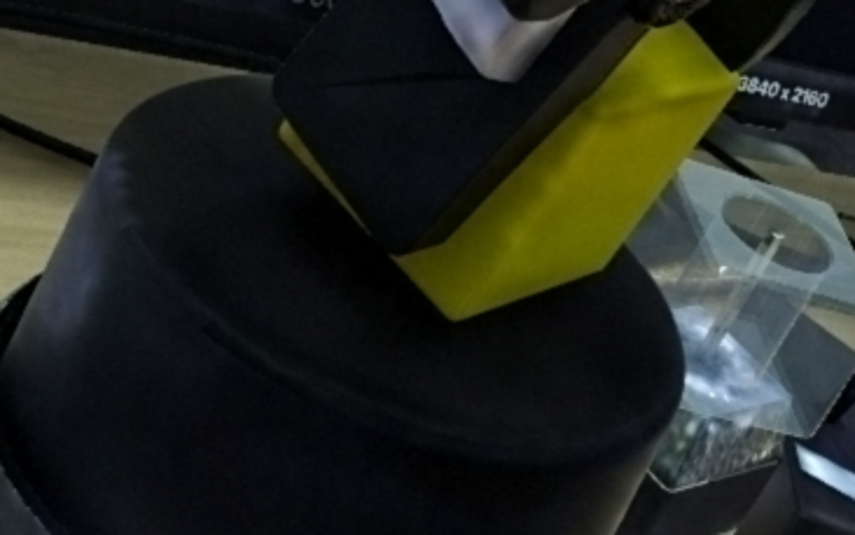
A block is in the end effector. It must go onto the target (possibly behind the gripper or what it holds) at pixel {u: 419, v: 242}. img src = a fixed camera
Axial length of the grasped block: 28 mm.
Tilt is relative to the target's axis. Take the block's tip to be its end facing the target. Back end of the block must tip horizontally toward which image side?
Left

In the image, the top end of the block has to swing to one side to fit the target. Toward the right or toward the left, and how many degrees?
Toward the left, 7°
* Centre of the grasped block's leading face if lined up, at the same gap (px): (438, 204)
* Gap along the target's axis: 4.9 mm

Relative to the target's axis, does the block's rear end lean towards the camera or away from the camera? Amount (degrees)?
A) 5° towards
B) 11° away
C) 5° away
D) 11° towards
A

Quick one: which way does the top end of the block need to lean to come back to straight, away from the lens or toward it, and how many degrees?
Away from the lens, 5°
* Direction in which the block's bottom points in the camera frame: [-0.57, 0.67, 0.48]
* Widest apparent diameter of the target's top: 612 px
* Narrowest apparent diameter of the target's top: 300 px

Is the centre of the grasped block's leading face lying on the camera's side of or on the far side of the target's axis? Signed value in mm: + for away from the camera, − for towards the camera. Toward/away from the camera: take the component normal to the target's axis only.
0.1
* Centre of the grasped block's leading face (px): (444, 206)

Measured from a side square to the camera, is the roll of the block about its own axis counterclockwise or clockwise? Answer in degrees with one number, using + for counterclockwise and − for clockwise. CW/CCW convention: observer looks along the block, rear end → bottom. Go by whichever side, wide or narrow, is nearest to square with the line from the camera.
-23
